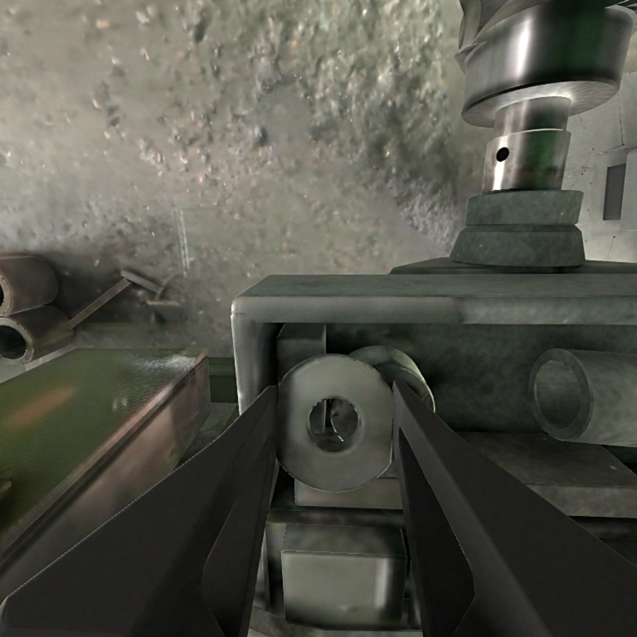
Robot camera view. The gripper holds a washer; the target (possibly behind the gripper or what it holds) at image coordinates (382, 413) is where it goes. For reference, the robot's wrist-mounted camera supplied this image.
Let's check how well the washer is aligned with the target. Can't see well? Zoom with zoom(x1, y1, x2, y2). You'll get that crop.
zoom(140, 270, 480, 610)
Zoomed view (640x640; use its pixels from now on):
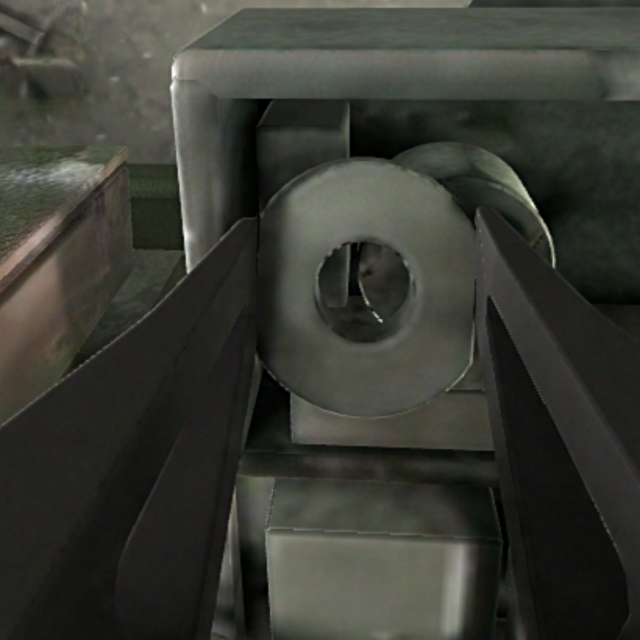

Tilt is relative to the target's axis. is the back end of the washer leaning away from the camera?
no

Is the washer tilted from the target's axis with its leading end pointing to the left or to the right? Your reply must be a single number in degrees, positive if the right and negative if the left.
-2

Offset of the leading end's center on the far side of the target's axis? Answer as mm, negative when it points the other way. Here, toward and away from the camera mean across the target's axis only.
-5.6

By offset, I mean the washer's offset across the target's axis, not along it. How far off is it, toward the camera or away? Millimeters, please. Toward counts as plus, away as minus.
+5.6 mm

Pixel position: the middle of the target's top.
(455, 269)

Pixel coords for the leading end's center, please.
(363, 278)

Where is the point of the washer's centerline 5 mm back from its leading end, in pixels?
(363, 287)

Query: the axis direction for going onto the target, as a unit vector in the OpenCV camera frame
[0.06, -0.28, 0.96]

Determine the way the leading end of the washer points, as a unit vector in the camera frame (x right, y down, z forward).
[0.06, -0.01, 1.00]

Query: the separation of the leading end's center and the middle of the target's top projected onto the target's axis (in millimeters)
9.2

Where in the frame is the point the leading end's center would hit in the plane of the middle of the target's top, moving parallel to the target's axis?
(364, 252)
